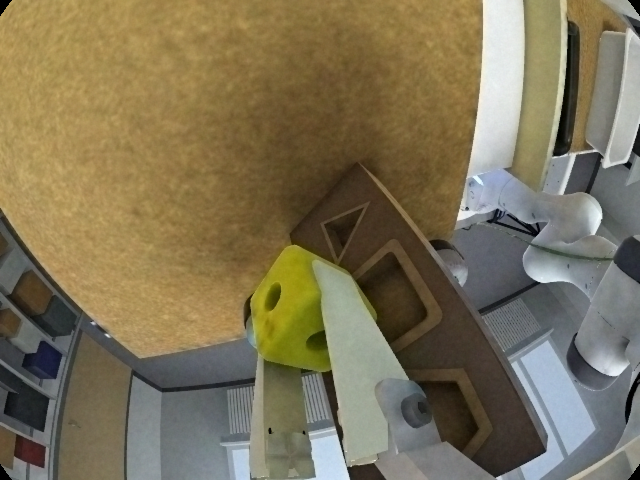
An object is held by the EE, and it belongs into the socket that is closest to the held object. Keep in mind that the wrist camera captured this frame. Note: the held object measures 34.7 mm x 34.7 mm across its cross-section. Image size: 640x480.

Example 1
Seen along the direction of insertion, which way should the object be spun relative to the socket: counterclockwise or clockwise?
It should be spun clockwise.

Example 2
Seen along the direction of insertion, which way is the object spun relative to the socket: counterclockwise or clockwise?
It's spun counterclockwise.

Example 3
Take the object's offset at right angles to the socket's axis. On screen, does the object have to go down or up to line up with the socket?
Up

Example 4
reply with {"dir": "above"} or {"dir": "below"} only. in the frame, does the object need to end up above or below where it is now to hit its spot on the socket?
{"dir": "above"}

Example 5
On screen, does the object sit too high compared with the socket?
No

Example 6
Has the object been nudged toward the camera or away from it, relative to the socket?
Away from it

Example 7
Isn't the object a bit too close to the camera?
No

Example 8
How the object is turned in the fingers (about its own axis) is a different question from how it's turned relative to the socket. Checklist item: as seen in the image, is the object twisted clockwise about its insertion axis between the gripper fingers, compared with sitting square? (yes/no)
No

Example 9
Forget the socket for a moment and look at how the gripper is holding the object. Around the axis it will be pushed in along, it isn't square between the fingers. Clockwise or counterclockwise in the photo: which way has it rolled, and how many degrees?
counterclockwise, 12.4 degrees

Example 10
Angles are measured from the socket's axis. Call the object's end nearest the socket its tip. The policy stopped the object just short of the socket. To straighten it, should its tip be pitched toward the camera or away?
Its tip should be pitched away from the camera.

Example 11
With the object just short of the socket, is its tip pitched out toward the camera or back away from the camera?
Out toward the camera

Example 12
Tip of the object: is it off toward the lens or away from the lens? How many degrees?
Toward the lens, 5.0°
